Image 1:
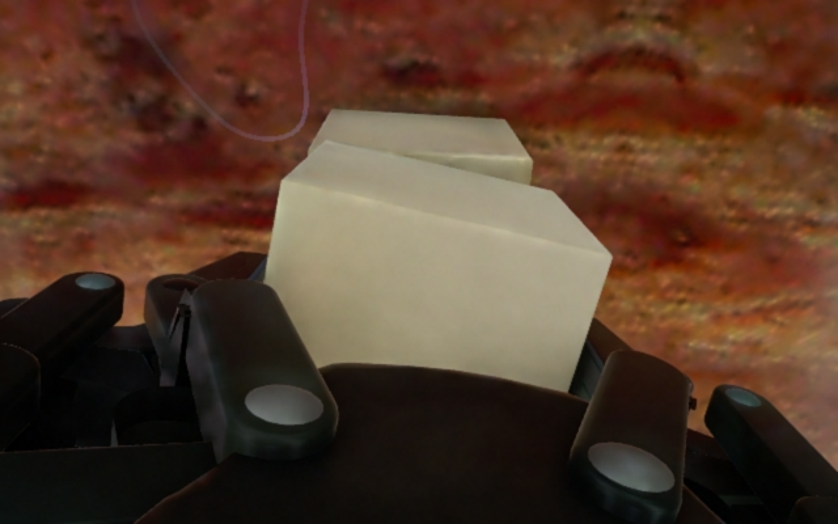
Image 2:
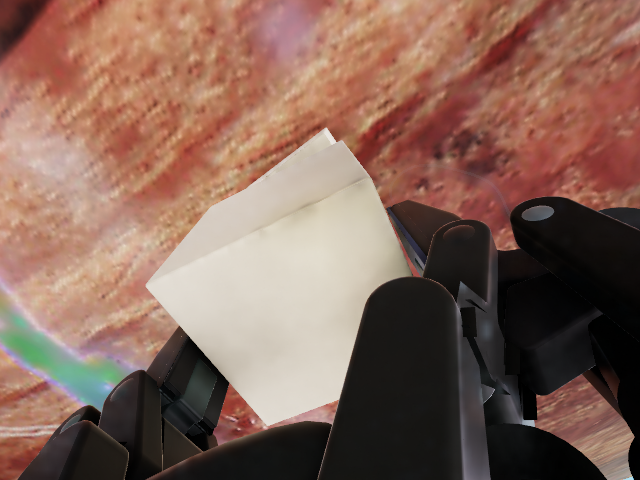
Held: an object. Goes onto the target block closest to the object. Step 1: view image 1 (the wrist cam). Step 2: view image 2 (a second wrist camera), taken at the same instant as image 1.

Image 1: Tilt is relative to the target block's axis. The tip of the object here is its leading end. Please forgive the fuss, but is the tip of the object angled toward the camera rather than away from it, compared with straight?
No

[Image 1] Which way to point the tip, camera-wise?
Toward the camera.

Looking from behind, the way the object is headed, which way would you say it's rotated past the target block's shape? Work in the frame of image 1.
Clockwise.
